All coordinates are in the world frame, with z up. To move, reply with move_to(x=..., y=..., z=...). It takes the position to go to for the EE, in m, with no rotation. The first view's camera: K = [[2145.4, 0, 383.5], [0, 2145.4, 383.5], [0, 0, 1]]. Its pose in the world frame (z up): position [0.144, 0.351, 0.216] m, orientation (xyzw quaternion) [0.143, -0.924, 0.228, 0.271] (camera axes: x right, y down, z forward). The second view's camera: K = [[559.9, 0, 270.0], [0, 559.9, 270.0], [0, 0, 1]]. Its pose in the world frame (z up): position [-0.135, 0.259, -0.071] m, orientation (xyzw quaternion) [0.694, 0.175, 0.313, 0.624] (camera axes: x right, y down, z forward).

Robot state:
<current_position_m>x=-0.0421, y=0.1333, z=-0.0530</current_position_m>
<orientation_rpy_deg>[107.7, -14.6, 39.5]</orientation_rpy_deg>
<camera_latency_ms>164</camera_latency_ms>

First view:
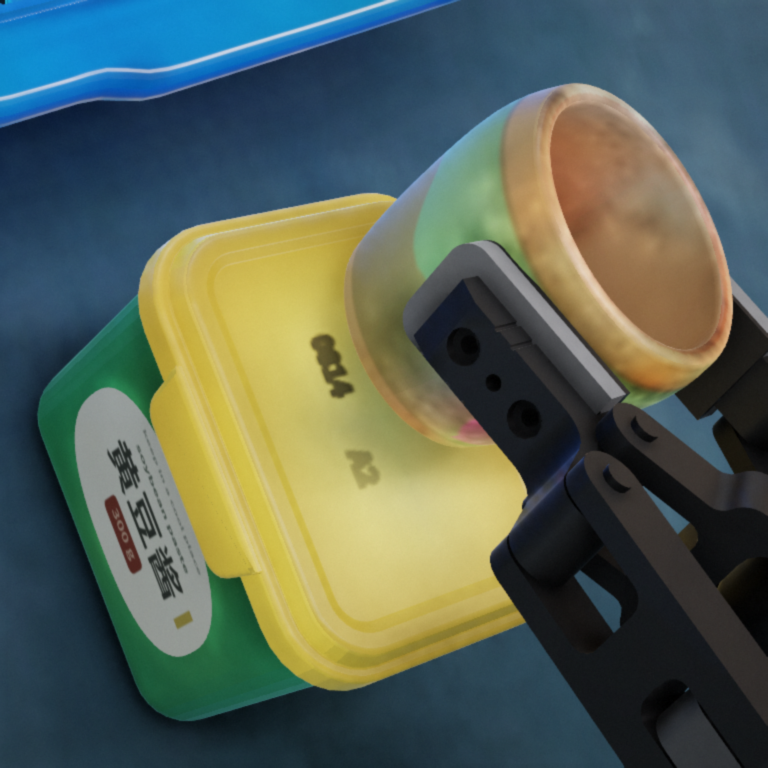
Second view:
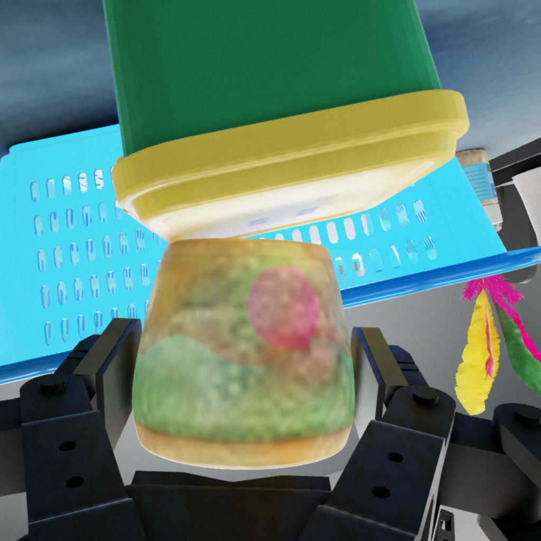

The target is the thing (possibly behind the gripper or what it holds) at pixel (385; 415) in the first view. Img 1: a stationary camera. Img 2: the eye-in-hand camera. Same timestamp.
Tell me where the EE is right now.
x=-0.0421, y=0.1333, z=-0.0530
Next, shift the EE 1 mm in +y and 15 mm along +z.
move_to(x=-0.0421, y=0.1343, z=-0.0380)
